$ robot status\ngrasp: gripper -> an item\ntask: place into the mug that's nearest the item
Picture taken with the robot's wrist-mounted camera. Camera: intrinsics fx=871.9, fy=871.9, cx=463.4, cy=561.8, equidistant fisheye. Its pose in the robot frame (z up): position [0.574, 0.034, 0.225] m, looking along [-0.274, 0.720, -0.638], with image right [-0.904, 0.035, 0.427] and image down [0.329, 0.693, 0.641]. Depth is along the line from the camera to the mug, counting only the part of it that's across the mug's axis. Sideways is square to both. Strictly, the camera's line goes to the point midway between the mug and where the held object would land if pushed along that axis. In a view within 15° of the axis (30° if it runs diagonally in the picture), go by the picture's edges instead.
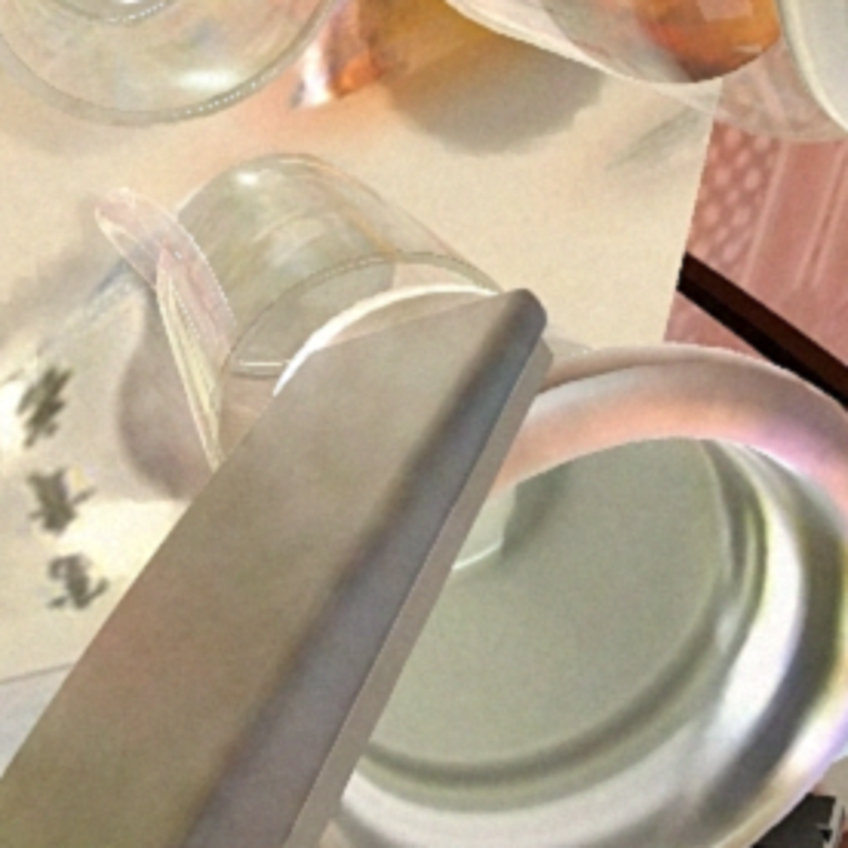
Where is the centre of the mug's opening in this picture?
(379, 414)
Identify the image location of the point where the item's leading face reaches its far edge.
(500, 551)
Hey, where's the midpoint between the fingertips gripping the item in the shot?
(647, 645)
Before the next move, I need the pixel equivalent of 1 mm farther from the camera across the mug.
3.7
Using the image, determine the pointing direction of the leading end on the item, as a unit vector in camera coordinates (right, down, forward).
[-0.31, -0.50, 0.81]
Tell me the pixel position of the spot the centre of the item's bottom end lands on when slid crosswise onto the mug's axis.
(450, 518)
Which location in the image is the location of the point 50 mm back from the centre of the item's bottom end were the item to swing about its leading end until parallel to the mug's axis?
(580, 657)
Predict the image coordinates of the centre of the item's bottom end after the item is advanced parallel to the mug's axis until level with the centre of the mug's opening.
(352, 342)
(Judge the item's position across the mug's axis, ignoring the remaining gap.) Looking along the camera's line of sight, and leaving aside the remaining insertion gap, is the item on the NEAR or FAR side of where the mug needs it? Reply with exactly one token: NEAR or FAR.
NEAR
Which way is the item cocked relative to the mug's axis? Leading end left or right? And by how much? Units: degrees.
Right, 1 deg
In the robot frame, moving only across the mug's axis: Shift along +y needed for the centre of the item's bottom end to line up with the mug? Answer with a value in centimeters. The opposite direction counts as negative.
1.90
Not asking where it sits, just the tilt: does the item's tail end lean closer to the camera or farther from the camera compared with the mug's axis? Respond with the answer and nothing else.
Closer
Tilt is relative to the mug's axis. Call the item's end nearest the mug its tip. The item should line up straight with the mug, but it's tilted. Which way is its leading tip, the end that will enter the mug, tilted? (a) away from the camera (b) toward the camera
a
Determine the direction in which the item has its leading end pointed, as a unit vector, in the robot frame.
[-0.11, 0.22, -0.97]
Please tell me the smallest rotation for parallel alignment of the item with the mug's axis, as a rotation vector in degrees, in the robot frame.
[-13, -6, 0]
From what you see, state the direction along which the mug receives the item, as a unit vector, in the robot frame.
[0.00, 0.00, -1.00]
